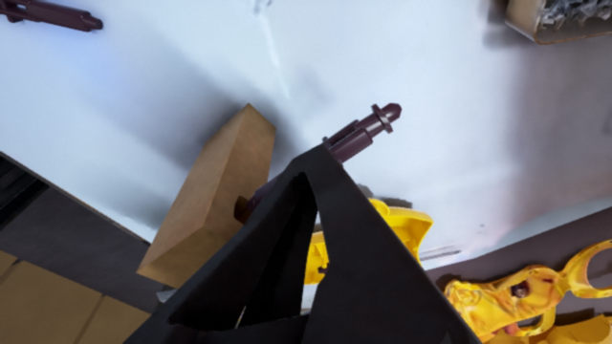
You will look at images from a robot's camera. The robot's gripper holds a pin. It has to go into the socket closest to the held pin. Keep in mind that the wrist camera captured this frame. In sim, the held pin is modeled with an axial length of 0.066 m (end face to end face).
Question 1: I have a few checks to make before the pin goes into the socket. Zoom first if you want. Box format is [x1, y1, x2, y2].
[190, 170, 290, 270]
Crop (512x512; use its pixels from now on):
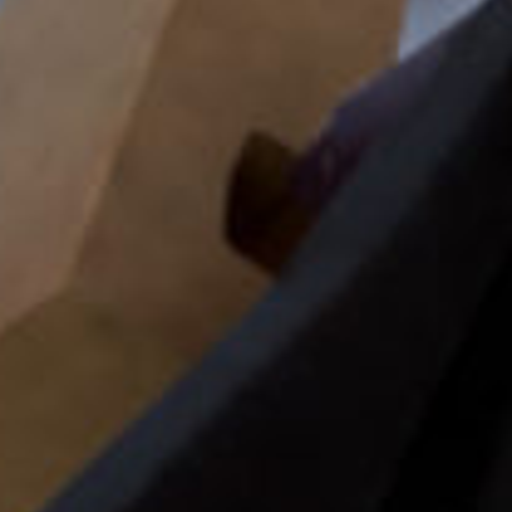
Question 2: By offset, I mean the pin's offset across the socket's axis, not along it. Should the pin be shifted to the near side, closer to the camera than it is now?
No
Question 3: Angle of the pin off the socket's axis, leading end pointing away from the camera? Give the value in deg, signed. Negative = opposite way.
-10
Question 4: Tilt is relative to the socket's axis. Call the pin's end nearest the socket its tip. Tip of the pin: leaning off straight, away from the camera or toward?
Toward
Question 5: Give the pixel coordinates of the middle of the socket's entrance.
(281, 209)
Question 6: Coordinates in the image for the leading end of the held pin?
(310, 194)
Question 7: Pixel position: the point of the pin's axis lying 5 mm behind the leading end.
(360, 161)
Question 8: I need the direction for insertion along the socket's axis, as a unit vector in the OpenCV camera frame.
[-0.76, 0.50, 0.42]
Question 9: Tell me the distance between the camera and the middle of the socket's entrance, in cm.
10.8 cm
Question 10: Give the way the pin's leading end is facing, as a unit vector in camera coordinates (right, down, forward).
[-0.80, 0.54, 0.25]
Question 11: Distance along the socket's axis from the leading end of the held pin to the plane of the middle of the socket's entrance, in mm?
4.8 mm
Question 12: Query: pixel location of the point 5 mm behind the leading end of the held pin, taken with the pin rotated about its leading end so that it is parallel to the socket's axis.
(355, 165)
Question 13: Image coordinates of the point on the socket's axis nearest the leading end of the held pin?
(322, 182)
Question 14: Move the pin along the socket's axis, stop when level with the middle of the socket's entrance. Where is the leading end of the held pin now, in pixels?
(269, 221)
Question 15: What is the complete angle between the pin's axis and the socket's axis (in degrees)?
10°
